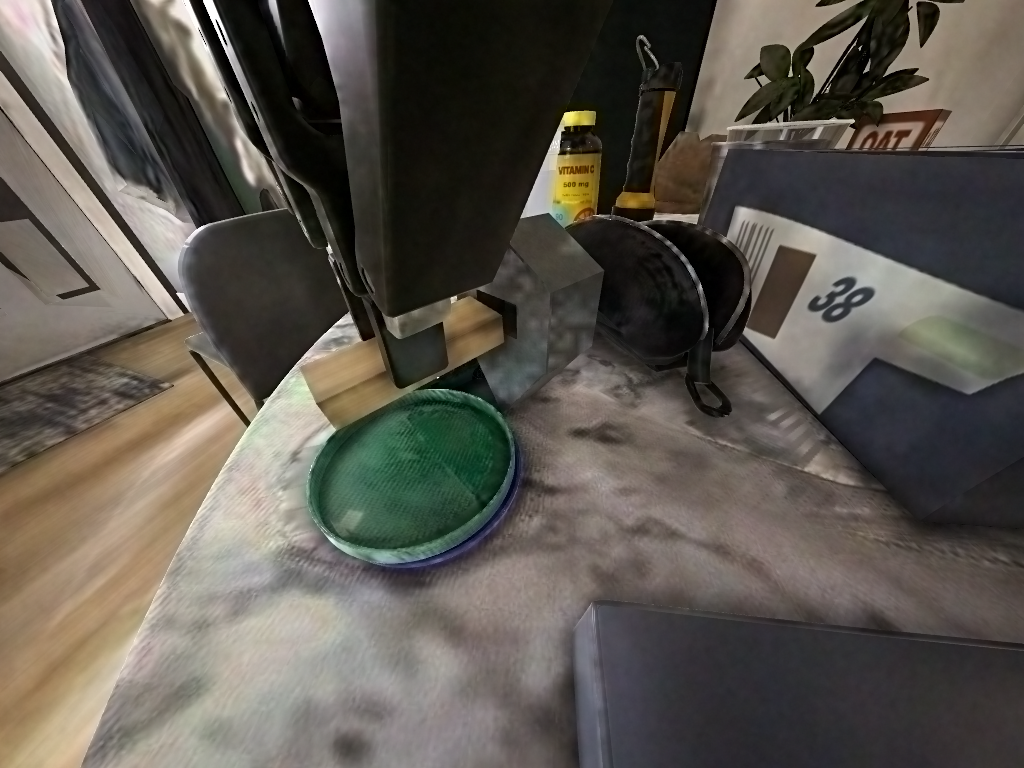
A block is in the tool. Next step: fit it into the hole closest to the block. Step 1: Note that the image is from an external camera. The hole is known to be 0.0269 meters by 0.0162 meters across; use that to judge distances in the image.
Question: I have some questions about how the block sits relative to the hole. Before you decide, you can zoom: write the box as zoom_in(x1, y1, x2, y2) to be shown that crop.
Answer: zoom_in(270, 180, 600, 510)
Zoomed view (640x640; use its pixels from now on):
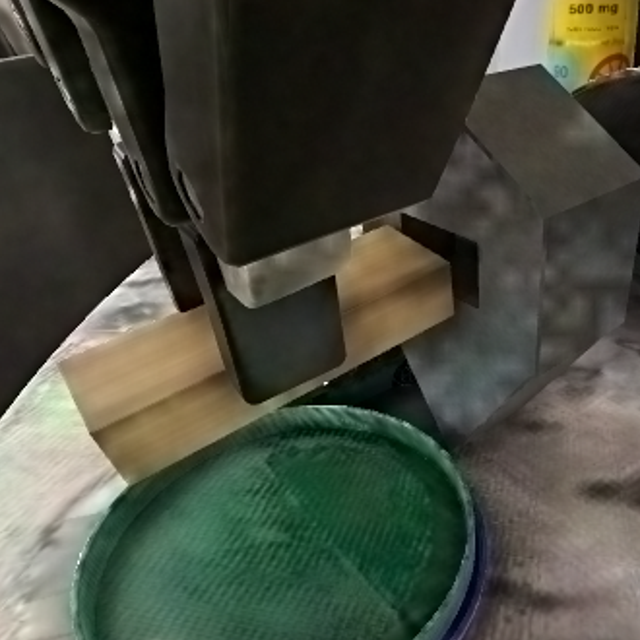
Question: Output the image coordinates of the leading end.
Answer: [421, 268]
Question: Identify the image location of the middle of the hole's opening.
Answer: [438, 259]
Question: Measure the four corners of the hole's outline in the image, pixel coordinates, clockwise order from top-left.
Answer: [400, 211], [478, 243], [479, 309], [406, 273]
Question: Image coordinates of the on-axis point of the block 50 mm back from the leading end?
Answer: [226, 360]
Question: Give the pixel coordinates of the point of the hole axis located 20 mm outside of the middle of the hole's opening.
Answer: [369, 288]
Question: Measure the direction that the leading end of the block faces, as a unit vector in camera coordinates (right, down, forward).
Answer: [0.77, -0.47, 0.43]
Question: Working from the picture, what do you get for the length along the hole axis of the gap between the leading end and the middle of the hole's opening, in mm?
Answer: 1.4 mm
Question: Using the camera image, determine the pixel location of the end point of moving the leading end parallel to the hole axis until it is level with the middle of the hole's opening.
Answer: [425, 266]
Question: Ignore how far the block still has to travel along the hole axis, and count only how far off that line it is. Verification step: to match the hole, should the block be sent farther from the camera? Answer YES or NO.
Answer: NO
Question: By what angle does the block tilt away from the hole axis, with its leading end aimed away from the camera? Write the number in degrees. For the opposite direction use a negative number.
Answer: -6
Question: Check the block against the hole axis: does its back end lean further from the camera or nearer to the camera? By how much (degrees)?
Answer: Further, 6°
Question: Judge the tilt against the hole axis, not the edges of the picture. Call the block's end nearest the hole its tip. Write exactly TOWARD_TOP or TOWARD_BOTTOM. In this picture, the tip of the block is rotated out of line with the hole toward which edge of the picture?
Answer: TOWARD_TOP
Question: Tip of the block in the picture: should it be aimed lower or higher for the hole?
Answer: lower
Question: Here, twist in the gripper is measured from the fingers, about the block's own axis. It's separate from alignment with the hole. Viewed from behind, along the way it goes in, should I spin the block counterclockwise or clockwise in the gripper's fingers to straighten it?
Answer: clockwise
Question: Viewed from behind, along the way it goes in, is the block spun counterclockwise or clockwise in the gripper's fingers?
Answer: counterclockwise
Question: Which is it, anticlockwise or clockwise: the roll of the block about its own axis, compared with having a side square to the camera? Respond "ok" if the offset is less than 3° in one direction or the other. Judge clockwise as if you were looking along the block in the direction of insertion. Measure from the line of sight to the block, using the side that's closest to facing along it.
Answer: Clockwise
